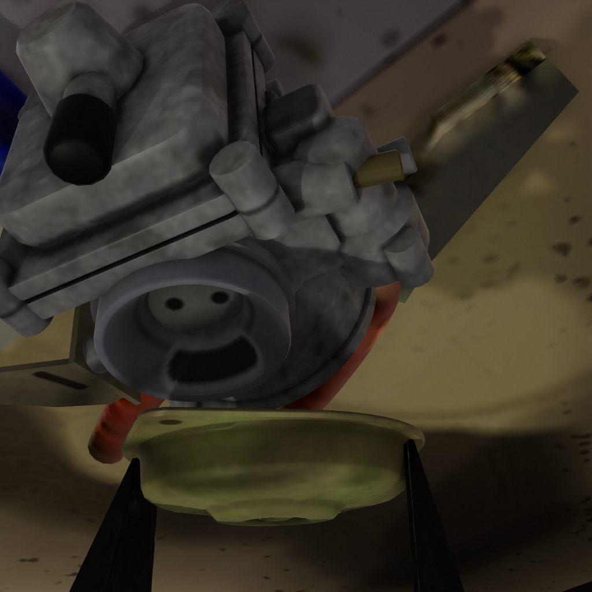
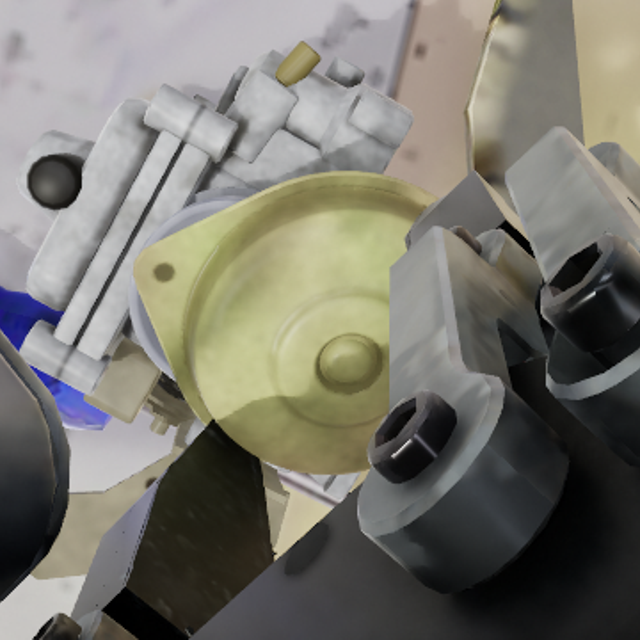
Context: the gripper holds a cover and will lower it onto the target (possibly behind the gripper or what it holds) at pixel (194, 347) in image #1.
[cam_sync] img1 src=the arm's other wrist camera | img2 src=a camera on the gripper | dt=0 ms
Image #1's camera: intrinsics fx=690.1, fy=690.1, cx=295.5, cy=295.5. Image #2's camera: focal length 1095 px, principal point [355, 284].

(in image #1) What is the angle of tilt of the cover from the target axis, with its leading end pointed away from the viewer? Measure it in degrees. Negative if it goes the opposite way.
-19
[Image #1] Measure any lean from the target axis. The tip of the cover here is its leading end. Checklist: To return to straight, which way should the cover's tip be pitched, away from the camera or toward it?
The tip should be pitched 19° away from the camera.
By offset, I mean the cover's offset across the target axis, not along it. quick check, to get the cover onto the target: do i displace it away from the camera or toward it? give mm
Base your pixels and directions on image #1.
toward the camera, 12.0 mm
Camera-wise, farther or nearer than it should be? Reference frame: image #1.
Farther
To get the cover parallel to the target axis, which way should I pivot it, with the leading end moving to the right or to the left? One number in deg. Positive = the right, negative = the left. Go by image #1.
-2
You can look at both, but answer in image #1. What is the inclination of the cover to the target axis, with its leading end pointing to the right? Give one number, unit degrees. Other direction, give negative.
2
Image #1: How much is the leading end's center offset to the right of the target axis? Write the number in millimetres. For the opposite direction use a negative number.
13.5
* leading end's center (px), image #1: [274, 447]
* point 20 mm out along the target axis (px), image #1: [192, 447]
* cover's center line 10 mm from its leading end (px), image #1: [275, 506]
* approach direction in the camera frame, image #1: [-0.09, -0.73, 0.68]
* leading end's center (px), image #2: [336, 328]
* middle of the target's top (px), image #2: [229, 299]
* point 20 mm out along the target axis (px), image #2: [218, 319]
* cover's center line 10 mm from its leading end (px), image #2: [347, 358]
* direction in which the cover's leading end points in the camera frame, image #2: [-0.18, -0.41, 0.89]
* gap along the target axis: 13.7 mm
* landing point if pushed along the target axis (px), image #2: [335, 314]
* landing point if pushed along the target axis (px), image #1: [269, 384]
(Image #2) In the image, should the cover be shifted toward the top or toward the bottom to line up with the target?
Toward the top
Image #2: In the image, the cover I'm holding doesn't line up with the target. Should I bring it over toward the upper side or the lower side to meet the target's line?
upper
